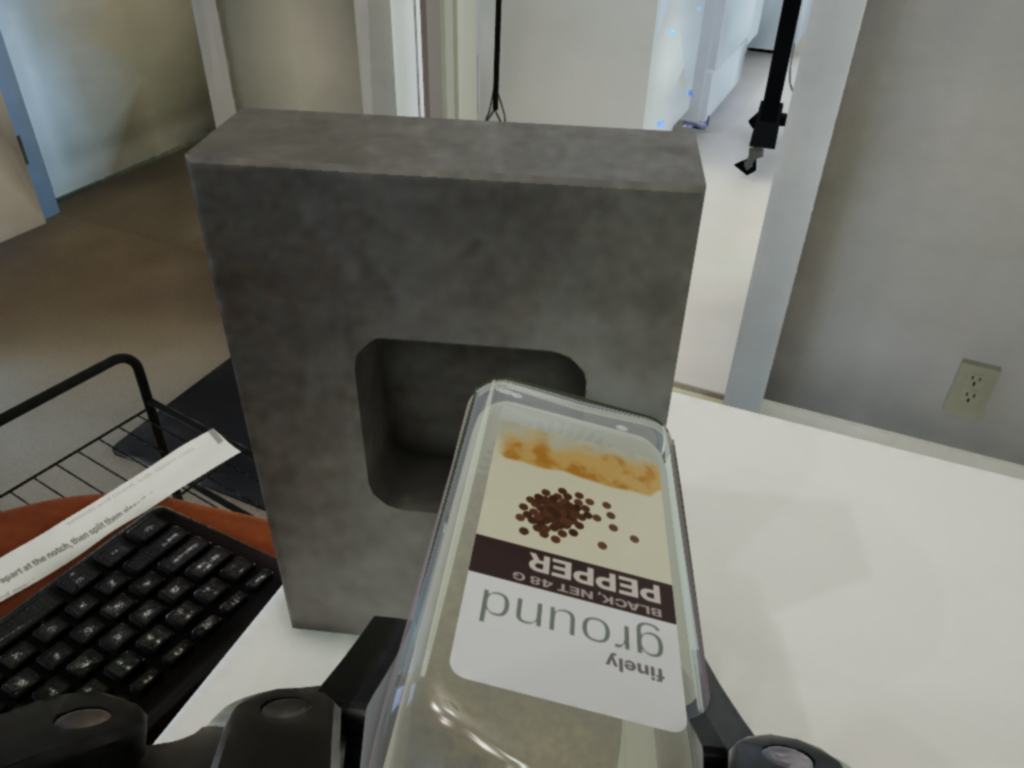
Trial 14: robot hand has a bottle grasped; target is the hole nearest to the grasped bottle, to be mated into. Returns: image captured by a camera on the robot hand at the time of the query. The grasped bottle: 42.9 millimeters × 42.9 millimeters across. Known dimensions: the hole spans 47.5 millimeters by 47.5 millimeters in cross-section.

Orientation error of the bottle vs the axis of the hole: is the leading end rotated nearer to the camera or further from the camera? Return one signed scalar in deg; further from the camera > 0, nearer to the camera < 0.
7.4
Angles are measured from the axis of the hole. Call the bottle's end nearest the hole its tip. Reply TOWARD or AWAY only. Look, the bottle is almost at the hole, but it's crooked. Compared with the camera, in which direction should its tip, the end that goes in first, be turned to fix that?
TOWARD
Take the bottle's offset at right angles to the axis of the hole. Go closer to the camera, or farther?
Closer.
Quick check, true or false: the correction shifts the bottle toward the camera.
True
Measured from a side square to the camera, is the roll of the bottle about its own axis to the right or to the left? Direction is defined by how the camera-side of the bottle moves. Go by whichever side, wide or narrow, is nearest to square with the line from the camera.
right
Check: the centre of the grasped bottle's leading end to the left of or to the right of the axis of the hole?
right
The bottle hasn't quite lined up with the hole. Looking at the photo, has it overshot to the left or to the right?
It has overshot to the right.
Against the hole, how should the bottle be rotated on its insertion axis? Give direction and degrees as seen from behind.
Anticlockwise 12.6°
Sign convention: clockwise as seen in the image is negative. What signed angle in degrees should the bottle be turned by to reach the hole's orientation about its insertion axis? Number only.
12.6
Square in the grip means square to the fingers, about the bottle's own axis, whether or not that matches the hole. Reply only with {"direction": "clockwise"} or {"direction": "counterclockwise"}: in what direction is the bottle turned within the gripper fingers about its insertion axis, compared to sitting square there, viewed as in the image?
{"direction": "clockwise"}
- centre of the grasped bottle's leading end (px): (552, 475)
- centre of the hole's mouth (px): (470, 437)
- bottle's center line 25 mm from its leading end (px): (545, 552)
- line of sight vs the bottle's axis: 35.1°
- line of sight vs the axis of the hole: 40.9°
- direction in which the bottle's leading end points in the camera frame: [0.10, -0.48, 0.87]
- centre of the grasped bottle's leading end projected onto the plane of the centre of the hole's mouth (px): (553, 467)
